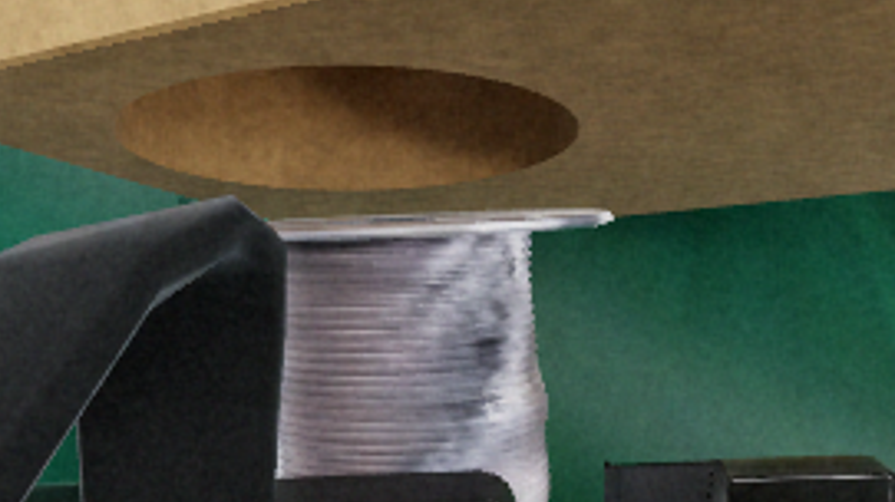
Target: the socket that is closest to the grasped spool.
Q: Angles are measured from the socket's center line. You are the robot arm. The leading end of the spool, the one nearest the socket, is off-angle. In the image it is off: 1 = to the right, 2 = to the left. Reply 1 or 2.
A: 2
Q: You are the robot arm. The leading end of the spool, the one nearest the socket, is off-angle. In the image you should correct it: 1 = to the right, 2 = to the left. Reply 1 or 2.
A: 1
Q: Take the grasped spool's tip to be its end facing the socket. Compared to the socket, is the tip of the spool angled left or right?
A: Left.
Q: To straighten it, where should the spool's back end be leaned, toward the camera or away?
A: It should be leaned toward the camera.
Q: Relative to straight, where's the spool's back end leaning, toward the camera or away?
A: It's leaning away from the camera.
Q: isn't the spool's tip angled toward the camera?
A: yes
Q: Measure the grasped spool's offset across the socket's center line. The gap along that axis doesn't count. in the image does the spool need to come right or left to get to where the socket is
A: left
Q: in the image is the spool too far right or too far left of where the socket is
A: too far right
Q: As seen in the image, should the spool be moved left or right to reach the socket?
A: Left
